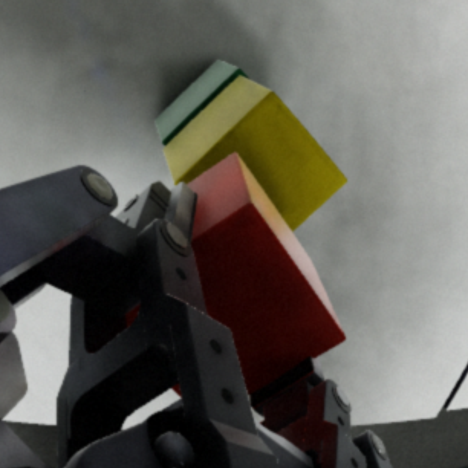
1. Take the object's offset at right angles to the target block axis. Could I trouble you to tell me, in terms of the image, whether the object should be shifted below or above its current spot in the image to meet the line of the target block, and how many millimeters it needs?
Above, 16.6 mm

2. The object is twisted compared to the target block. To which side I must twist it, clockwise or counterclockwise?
Counterclockwise

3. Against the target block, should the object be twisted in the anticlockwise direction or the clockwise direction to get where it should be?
anticlockwise

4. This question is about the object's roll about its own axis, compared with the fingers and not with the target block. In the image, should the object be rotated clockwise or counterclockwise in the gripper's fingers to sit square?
counterclockwise

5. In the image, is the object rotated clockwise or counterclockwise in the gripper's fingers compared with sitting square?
clockwise

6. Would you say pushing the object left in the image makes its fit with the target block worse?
Yes

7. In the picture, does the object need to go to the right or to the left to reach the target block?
It needs to go to the right.

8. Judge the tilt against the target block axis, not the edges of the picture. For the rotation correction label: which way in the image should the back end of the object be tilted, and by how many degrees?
Right, 9.0°

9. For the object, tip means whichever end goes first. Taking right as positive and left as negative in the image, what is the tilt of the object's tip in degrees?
9.0°

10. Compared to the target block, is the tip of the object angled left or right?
Right.

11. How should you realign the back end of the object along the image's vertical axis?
Tilt it down
